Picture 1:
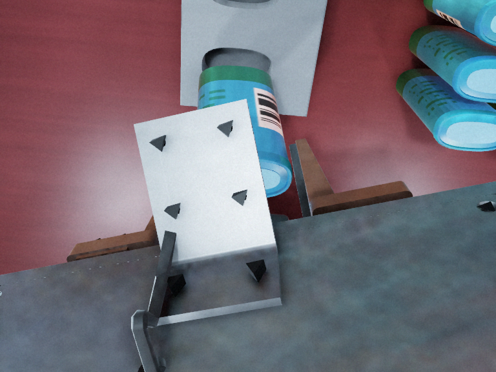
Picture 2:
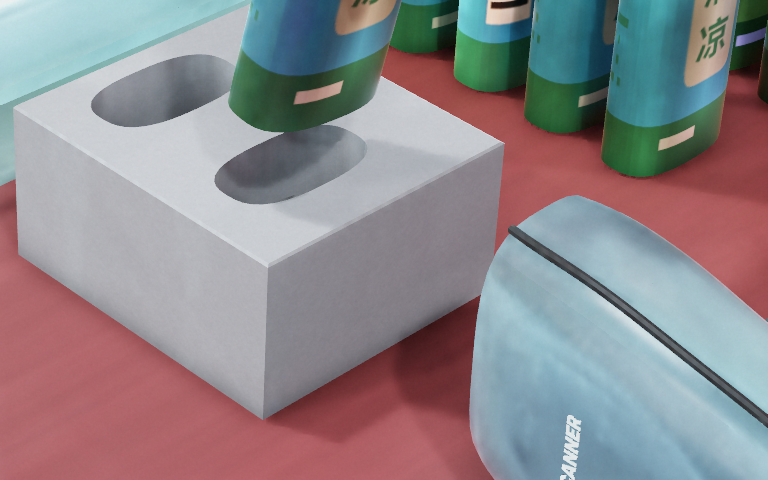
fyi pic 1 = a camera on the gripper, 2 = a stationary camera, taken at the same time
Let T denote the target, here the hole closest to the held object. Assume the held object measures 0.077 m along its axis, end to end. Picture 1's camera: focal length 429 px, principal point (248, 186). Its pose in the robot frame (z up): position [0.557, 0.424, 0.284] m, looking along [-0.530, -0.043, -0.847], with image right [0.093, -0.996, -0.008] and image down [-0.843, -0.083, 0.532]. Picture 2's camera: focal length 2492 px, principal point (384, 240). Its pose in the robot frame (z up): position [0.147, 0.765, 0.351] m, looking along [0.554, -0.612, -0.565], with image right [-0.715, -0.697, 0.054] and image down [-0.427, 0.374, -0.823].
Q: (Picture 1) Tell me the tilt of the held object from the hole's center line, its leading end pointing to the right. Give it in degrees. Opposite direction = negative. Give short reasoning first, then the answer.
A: Leading end at (235, 84)
10 mm back along its center line: (236, 93)
If it were straight, that would be at (235, 90)
The difference has a component of 1.7 px to the right
At about 1.95 px/mm, that's 1.7 / 1.95 = 0.9 mm
Its back end leans asin(0.9 / 10) = 5° that way, so its leading end points to the left
Answer: -5
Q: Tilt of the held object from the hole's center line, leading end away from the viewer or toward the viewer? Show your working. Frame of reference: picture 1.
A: Leading end at (235, 84)
10 mm back along its center line: (236, 93)
If it were straight, that would be at (235, 90)
The difference has a component of 3.0 px away from the viewer
At about 1.87 px/mm, that's 3.0 / 1.87 = 1.6 mm
Its back end leans asin(1.6 / 10) = 9° that way, so its leading end points toward the viewer
Answer: toward
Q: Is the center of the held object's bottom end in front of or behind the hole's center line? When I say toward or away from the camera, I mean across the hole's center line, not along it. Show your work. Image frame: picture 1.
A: Picture 1: leading end at (235, 84), hole at (237, 68)
Picture 2: leading end at (303, 94), hole at (291, 163)
Let g be the gap along the axis, d the offset away from picture 1's camera, and s the offset to the right in picture 1
s ≈ 0.1 mm
In picture 1 it looks 8.4 mm out along the axis: 0.29 g + 0.96 d = 8.4
In picture 2 it looks 15.6 mm out along the axis: 0.84 g - 0.39 d + 0.38 s = 15.6
Solving: g = 19.8 mm, d = 2.8 mm
Answer: behind
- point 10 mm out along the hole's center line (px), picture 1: (236, 73)
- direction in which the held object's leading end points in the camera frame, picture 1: [-0.06, -0.67, 0.74]
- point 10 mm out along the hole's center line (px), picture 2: (293, 126)
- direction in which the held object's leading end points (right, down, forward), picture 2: [-0.23, 0.77, 0.60]
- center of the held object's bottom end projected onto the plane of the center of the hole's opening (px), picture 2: (300, 168)
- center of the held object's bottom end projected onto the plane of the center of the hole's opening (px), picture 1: (236, 72)
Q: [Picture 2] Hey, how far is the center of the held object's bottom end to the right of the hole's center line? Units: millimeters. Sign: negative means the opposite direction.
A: 2.0
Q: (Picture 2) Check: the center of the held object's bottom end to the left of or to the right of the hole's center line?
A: right
